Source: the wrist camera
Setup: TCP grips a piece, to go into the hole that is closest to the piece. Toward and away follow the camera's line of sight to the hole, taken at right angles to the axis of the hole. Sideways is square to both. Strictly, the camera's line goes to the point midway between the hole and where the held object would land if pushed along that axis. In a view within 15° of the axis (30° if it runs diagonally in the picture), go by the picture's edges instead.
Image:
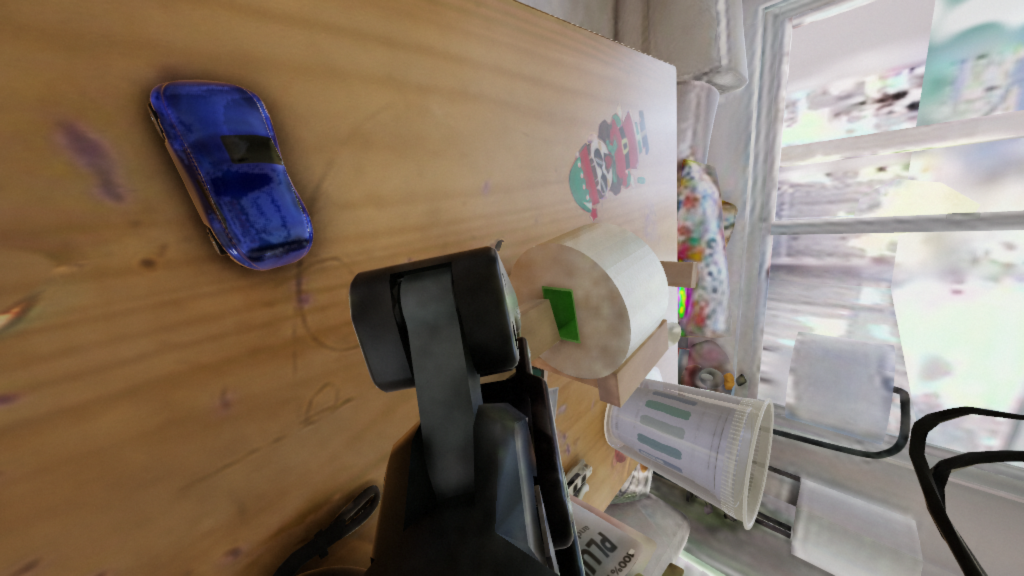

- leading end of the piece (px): (545, 319)
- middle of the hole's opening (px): (560, 314)
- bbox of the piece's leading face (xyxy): [530, 298, 561, 339]
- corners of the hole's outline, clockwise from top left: (543, 288), (571, 291), (578, 341), (551, 334)
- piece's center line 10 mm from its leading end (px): (534, 326)
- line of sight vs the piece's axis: 48°
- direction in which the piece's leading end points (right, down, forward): [0.68, -0.35, 0.64]
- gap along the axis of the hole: 4 mm
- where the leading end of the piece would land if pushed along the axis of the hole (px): (549, 316)
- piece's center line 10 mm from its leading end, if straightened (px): (534, 326)
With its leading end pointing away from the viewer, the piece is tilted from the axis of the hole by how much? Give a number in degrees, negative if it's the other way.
0
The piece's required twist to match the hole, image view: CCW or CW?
CW
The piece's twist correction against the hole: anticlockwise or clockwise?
The twist correction is clockwise.
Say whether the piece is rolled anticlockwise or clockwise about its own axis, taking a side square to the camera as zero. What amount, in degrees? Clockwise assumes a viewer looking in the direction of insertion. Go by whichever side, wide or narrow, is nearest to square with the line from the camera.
25° clockwise
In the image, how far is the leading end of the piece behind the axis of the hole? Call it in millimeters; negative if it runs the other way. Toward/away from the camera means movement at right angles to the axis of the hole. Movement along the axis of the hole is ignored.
8
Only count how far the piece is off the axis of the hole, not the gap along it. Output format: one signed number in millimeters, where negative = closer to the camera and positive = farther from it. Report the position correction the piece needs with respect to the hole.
-8
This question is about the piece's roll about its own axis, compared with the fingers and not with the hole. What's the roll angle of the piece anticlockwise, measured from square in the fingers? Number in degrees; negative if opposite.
8
